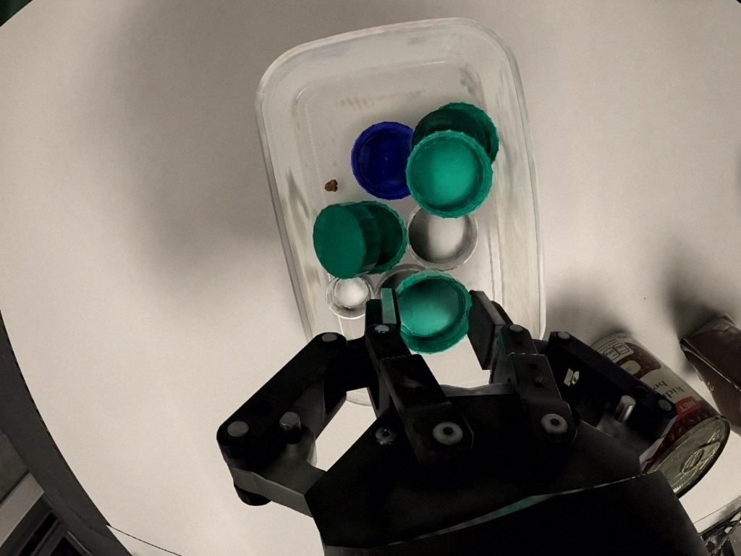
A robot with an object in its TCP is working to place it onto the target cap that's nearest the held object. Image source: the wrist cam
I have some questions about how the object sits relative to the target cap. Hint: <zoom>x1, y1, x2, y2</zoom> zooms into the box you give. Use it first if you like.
<zoom>350, 200, 550, 400</zoom>
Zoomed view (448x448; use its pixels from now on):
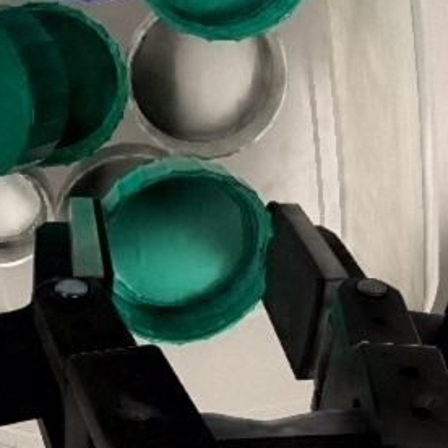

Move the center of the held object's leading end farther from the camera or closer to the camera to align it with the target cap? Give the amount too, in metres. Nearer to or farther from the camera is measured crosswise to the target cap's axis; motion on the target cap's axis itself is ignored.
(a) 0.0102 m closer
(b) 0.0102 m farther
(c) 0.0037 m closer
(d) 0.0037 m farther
d

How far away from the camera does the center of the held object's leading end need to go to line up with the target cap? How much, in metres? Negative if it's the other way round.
0.0037

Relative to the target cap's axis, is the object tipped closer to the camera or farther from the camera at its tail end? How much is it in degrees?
farther, 3°

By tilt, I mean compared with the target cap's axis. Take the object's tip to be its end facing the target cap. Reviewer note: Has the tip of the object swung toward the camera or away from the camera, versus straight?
The tip has swung 3° toward the camera.

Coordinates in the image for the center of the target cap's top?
(132, 228)

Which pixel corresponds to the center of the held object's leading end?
(176, 238)

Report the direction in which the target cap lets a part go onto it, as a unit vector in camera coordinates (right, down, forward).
[0.05, -0.30, 0.95]

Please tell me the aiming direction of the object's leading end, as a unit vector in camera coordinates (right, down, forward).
[0.01, -0.34, 0.94]

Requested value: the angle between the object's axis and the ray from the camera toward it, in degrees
26°

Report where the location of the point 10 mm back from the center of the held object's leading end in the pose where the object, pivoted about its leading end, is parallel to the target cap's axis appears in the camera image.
(181, 256)

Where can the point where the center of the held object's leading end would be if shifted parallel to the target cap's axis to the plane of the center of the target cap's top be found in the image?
(167, 207)
